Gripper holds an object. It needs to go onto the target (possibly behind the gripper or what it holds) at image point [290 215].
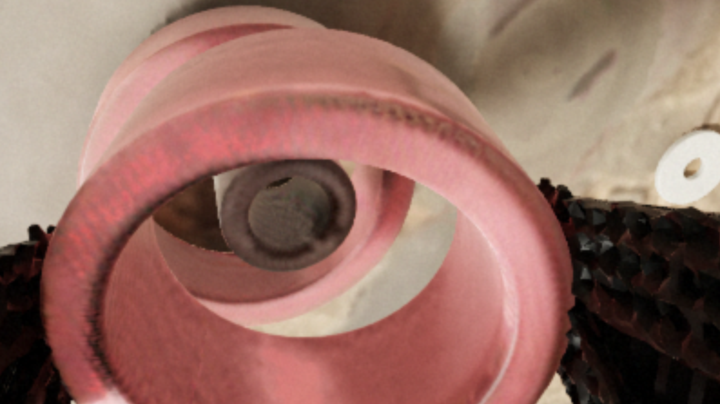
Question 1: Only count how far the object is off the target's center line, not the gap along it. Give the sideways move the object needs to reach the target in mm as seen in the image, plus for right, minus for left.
-2 mm
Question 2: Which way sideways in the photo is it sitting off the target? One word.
right
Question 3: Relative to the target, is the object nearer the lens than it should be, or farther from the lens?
Nearer
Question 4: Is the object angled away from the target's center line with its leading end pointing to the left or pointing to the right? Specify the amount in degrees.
11 degrees right
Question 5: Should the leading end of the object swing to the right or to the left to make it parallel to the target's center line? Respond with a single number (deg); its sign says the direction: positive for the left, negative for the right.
11
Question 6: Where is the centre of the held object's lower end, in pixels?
(305, 220)
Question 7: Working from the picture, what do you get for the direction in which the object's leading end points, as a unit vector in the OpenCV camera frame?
[-0.01, -0.43, 0.90]
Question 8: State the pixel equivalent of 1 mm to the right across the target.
5.0
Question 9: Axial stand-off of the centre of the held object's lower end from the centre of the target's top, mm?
11 mm
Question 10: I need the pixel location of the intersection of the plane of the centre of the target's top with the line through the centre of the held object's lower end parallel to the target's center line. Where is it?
(293, 191)
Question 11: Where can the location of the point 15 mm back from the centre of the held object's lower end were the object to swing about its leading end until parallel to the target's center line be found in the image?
(325, 271)
